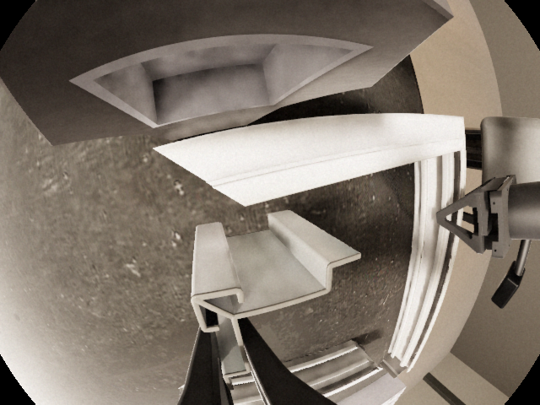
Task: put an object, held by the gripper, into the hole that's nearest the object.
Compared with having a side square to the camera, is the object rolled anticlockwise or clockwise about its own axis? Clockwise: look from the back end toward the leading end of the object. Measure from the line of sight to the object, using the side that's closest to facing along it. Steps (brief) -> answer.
Across its leading end, its midline runs from (192, 249) to (315, 225)
Square to the camera, that would run from (194, 243) to (320, 229)
So it's rolled about 12° clockwise
Final answer: Clockwise

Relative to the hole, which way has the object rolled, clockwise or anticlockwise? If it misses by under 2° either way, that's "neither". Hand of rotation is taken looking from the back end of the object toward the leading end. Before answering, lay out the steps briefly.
Across its leading end, its midline runs from (192, 249) to (315, 225)
Matched to the hole, that would run from (192, 249) to (315, 225)
So it's rolled about 0°
Final answer: neither

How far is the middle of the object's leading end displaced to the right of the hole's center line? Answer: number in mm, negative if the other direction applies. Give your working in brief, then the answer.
Leading end at (257, 237), hole at (220, 92)
Gap along the axis ≈ 51.1 mm
Pushed straight in, it lands at (229, 96)
Its miss has a component of 8.6 px to the right
Scale that way ≈ 3.14 px/mm
Offset = 8.6 / 3.14 = 2.7 mm
Final answer: 2.7

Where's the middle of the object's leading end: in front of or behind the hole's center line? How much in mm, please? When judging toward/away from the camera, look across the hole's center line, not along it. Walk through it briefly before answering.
Leading end at (257, 237), hole at (220, 92)
Gap along the axis ≈ 51.1 mm
Pushed straight in, it lands at (229, 96)
Its miss has a component of 5.4 px away from the viewer
Scale that way ≈ 0.79 px/mm
Offset = 5.4 / 0.79 = 6.8 mm
Final answer: Behind, 6.8 mm

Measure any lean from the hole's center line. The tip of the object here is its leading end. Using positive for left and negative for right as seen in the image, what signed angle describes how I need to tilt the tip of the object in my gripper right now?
5°

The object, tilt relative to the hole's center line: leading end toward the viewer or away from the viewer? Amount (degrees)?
Away, 1°
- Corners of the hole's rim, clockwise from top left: (92, 80), (353, 50), (270, 104), (158, 125)
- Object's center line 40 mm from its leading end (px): (267, 316)
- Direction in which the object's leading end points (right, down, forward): [-0.09, -0.97, -0.23]
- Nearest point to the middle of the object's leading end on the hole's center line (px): (251, 247)
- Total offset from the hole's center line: 7.4 mm
